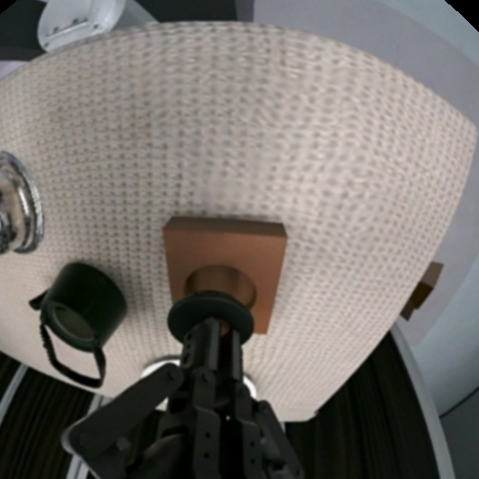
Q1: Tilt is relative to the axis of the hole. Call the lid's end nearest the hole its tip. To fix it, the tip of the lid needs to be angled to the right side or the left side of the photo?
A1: It needs to be angled to the right side.

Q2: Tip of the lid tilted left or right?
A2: Left

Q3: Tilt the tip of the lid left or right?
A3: Right

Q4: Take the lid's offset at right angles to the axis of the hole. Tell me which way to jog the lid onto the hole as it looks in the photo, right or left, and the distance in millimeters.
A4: Right, 4 millimeters

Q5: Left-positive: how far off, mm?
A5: 4 mm

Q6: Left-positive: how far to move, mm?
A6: -4 mm

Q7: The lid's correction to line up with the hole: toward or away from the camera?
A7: Away

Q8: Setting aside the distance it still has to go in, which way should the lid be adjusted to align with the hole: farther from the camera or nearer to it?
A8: Farther
